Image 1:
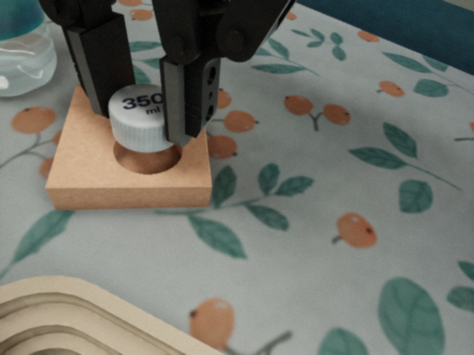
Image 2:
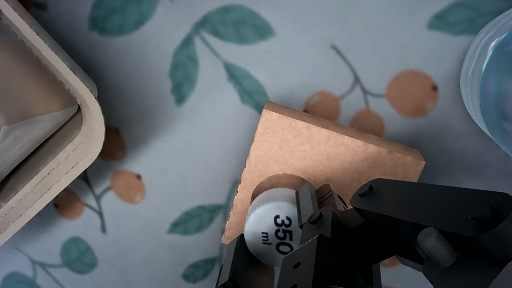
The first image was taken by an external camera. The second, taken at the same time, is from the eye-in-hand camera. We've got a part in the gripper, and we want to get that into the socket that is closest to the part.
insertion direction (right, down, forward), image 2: [0.13, -0.31, 0.94]
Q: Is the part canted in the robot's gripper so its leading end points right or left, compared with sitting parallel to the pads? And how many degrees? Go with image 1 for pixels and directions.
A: 3.8° left
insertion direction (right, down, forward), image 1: [-0.18, 0.62, 0.76]
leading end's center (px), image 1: (148, 129)
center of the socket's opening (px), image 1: (148, 148)
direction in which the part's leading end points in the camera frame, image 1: [-0.16, 0.64, 0.75]
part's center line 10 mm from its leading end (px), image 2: (280, 230)
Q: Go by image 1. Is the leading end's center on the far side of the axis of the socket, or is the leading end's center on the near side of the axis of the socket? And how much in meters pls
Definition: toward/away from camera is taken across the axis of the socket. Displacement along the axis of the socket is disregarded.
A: 0.001 m to the near side
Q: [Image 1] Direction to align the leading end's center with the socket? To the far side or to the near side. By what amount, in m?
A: 0.001 m to the far side
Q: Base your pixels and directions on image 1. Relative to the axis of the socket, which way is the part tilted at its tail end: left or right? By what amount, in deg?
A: 0.6° left
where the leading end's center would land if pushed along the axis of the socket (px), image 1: (149, 149)
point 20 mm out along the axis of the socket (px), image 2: (282, 227)
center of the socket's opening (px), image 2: (285, 206)
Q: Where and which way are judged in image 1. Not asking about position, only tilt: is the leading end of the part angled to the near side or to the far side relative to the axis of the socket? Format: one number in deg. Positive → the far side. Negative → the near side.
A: -1.4
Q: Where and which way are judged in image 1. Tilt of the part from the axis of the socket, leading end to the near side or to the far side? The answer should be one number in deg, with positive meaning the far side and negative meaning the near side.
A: -1.4
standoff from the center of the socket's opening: 0.013 m
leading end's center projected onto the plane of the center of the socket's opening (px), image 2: (284, 206)
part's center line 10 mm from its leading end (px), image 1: (146, 111)
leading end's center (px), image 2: (282, 219)
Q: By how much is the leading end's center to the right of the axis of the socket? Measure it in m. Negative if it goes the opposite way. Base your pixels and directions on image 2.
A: -0.001
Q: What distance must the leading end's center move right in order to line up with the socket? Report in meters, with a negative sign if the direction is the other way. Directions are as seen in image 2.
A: 0.001
